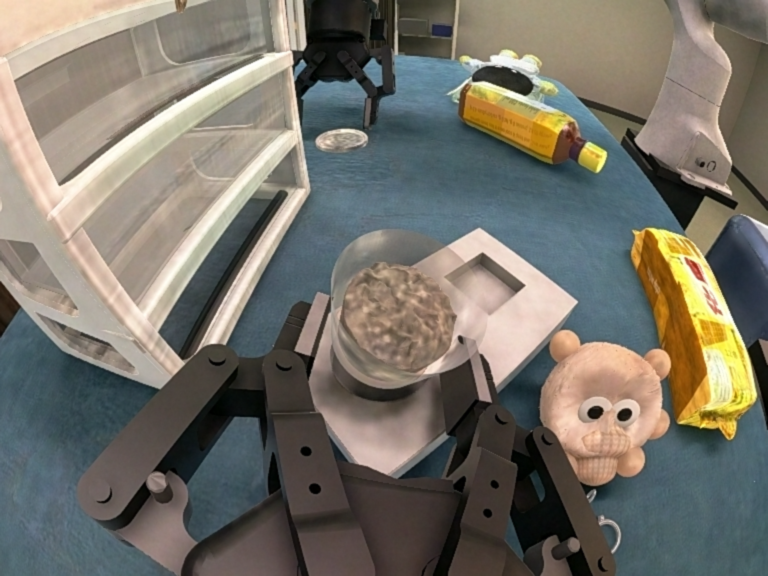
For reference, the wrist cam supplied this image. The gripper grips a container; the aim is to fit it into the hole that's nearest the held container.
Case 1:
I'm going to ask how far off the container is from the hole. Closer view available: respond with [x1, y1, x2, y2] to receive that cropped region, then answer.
[270, 200, 490, 420]
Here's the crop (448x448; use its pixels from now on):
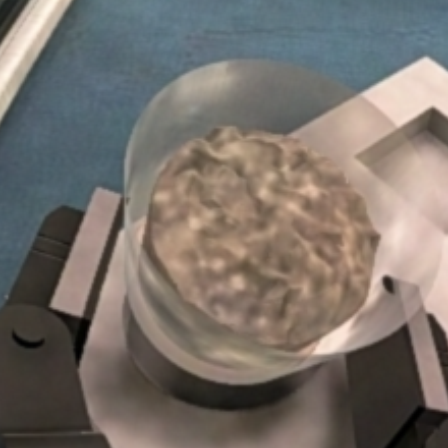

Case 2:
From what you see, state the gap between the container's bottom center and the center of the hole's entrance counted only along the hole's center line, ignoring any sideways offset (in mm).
12.9 mm

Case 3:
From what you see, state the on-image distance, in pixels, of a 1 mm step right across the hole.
4.2

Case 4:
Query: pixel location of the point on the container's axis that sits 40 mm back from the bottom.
(294, 190)

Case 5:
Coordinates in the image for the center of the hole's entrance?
(229, 311)

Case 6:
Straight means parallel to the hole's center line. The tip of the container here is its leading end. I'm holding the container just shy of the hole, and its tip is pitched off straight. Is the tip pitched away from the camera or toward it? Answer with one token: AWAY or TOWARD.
AWAY

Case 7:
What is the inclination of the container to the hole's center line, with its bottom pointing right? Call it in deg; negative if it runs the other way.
-15.7

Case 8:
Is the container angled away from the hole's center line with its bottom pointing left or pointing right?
Left

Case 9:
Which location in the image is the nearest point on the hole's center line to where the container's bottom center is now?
(229, 281)

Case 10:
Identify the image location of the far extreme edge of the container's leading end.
(235, 192)

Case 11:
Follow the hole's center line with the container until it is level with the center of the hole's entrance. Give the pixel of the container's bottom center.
(229, 312)
